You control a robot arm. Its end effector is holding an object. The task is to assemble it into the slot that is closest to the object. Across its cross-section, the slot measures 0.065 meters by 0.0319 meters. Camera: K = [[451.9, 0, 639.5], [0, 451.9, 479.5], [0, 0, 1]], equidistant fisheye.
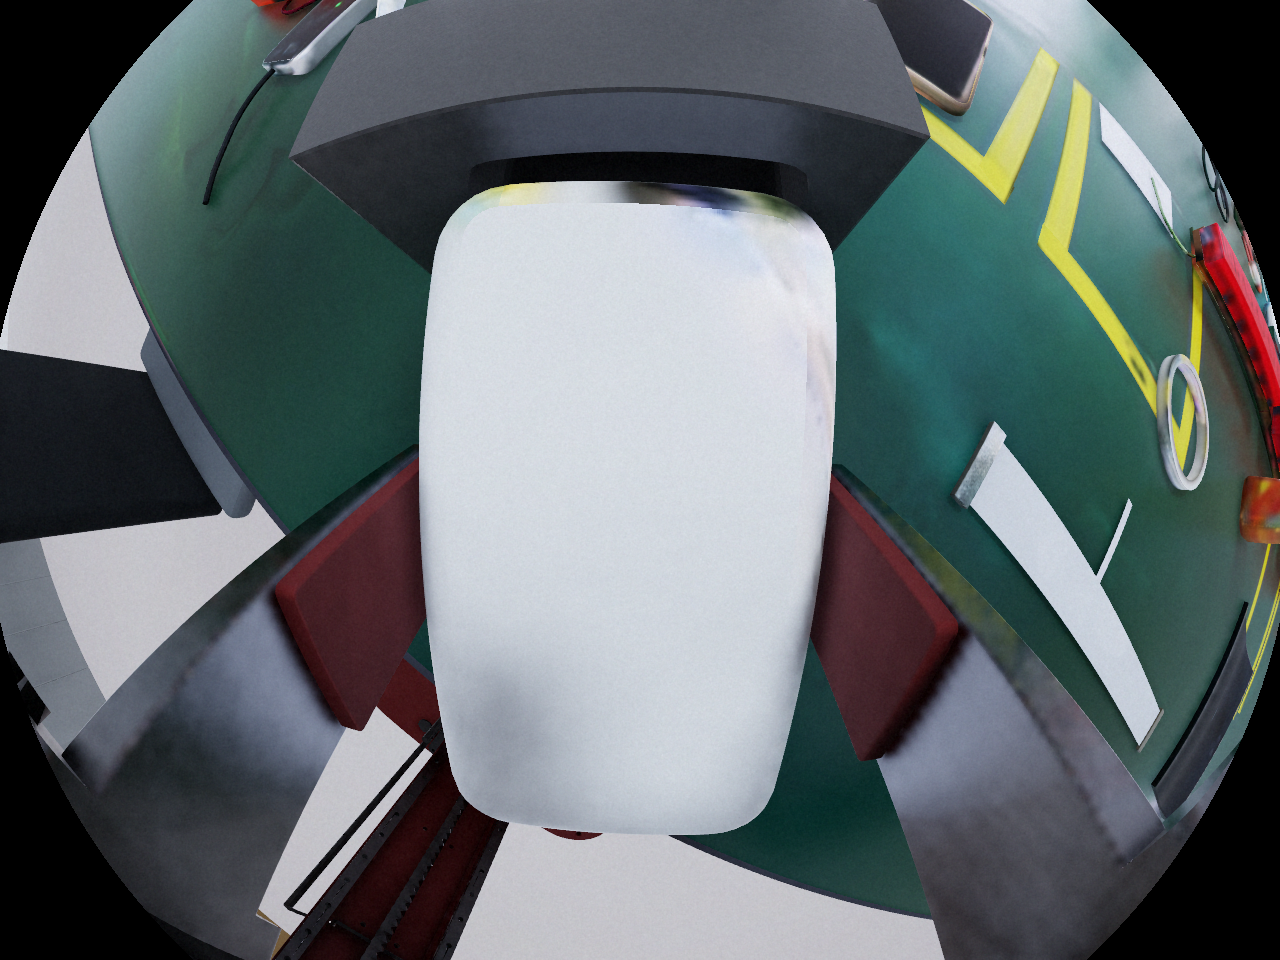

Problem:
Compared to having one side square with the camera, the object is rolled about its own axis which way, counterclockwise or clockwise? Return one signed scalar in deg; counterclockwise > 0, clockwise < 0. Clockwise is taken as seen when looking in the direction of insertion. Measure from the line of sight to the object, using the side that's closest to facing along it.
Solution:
2

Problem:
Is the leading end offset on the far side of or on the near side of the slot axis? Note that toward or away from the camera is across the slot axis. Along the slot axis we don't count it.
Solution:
near side

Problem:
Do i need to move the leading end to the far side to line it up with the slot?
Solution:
yes

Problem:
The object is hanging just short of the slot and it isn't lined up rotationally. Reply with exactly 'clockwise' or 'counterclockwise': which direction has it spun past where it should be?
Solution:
clockwise

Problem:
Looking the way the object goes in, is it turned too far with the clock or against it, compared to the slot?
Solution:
With it

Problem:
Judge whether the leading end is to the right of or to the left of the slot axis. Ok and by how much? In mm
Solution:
0 mm

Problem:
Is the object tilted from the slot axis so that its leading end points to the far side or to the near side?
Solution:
near side

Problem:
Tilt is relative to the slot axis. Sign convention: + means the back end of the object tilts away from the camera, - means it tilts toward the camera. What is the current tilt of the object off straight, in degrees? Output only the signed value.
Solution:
+4

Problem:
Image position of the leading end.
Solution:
(637,210)

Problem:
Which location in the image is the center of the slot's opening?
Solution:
(636,199)

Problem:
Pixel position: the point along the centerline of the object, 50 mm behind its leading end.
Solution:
(622,493)

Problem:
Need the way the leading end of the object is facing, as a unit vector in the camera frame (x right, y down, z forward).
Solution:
[0.05, -0.99, -0.11]

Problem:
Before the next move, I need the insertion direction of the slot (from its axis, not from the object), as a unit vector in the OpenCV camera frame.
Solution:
[0.04, -1.00, -0.03]

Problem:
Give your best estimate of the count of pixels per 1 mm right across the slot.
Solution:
5.0

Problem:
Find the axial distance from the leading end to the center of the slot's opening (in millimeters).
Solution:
8 mm

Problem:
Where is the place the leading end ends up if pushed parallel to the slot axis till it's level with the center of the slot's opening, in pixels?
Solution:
(638,176)

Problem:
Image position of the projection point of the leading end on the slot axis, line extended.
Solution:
(634,232)

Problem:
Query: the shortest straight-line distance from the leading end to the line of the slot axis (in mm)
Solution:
8 mm
